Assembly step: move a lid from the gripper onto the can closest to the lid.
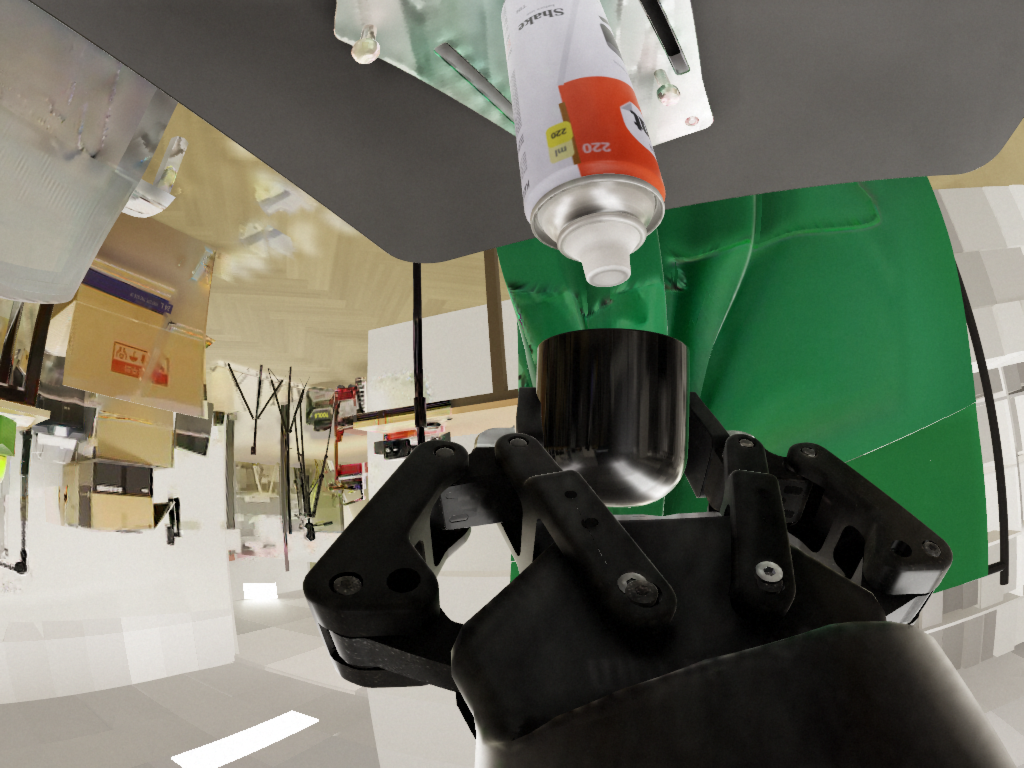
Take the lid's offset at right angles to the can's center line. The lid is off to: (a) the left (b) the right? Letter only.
a

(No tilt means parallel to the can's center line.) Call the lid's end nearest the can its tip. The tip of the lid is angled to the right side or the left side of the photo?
It is angled to the right side.

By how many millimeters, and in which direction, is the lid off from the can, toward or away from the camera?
11.0 mm away from the camera

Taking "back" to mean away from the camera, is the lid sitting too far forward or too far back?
too far back

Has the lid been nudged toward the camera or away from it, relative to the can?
Away from it
